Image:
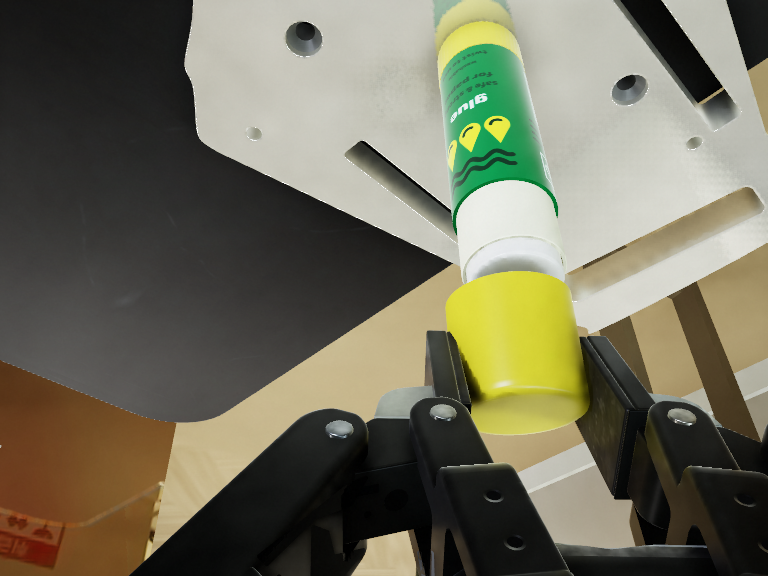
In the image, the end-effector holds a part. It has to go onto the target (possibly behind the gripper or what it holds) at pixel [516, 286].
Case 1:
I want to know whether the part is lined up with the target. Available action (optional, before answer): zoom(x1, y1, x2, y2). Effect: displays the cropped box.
zoom(450, 190, 680, 420)
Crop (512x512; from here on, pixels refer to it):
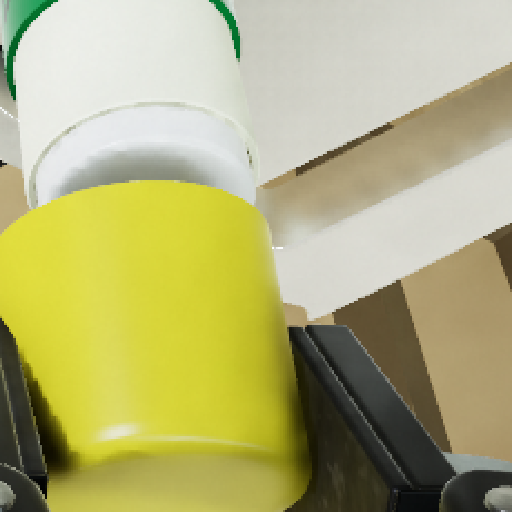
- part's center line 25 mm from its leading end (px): [155, 461]
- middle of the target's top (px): [147, 215]
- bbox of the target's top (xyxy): [40, 141, 257, 282]
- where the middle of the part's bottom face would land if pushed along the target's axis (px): [123, 219]
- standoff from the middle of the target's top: 5 mm
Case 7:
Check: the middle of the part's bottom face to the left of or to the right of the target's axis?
left
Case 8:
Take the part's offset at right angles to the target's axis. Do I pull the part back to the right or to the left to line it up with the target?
right
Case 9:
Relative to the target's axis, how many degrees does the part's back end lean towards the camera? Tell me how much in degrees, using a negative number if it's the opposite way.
-10
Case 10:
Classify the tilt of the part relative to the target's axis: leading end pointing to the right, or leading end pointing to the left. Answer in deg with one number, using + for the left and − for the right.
-1
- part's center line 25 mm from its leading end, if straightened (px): [156, 441]
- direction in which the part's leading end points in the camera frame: [-0.02, -0.86, 0.51]
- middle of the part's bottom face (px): [128, 252]
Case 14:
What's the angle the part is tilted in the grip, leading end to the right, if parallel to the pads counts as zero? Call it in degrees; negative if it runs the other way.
-2
